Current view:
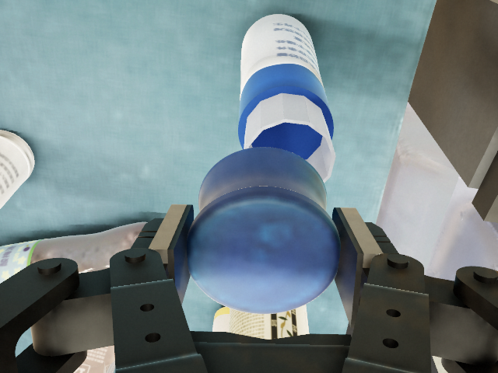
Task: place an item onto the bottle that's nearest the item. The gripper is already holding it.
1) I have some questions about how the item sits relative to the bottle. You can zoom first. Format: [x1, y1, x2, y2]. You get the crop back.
[140, 60, 380, 300]
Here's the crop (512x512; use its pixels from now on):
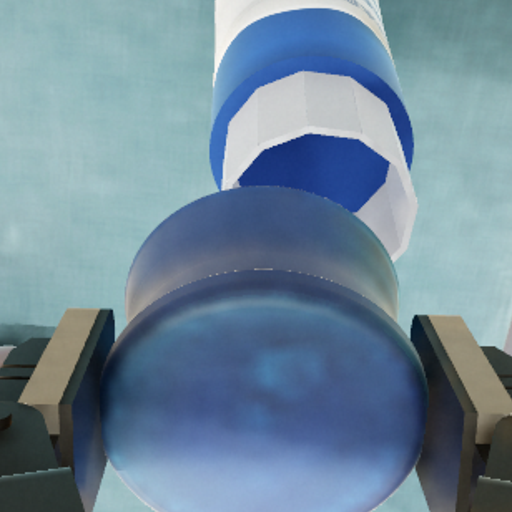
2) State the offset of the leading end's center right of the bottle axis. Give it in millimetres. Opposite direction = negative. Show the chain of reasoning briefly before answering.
Leading end at [261, 305], bottle at [317, 216]
Gap along the axis ≈ 34.1 mm
Pushed straight on, it lands at [261, 208]
Its miss has a component of 56.1 px left
Scale that way ≈ 5.01 px/mm
Offset = 56.1 / 5.01 = 11.2 mm
=> -11.2
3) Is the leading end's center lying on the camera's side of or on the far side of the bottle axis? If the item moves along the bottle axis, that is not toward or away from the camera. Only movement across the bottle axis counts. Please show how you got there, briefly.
Leading end at [261, 305], bottle at [317, 216]
Gap along the axis ≈ 34.1 mm
Pushed straight on, it lands at [261, 208]
Its miss has a component of 11.2 px towards the camera
Scale that way ≈ 4.35 px/mm
Offset = 11.2 / 4.35 = 2.6 mm
=> camera's side
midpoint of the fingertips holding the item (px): [261, 380]
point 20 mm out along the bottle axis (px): [323, 270]
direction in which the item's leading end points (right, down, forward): [0.02, -0.53, 0.85]
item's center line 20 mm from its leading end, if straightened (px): [262, 379]
